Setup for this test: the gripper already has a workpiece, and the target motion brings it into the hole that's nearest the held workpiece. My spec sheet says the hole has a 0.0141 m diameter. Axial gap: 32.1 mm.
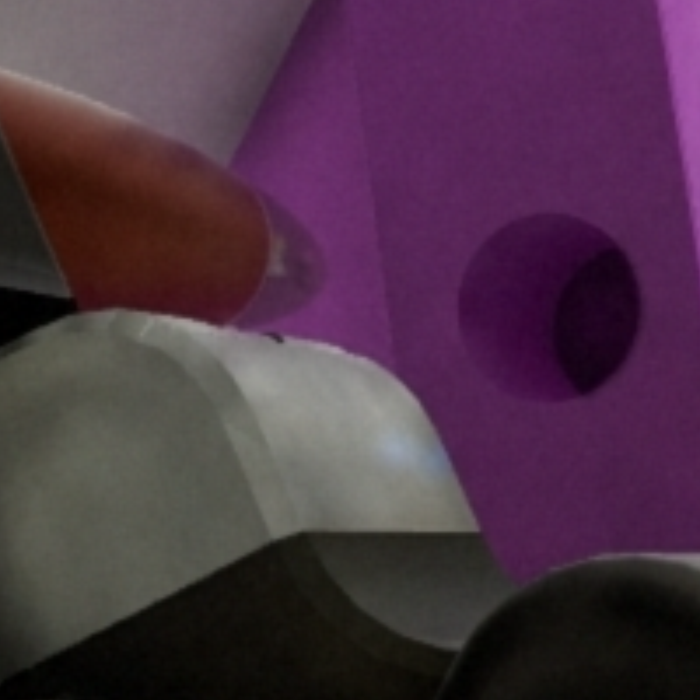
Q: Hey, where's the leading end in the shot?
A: (302, 274)

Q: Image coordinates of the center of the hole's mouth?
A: (547, 307)

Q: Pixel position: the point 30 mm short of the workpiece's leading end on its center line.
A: (78, 218)

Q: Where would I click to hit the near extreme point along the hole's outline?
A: (638, 328)

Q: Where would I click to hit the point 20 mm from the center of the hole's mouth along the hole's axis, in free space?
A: (454, 284)

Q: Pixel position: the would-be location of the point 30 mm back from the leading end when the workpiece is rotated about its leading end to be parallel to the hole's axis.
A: (83, 226)

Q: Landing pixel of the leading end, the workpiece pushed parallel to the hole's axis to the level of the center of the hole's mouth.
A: (471, 311)

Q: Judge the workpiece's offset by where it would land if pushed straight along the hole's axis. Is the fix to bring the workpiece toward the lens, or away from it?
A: Toward the lens, 5.6 mm.

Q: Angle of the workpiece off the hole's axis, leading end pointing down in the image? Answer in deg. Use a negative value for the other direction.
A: 1

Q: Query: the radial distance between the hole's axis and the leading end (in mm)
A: 5.9 mm
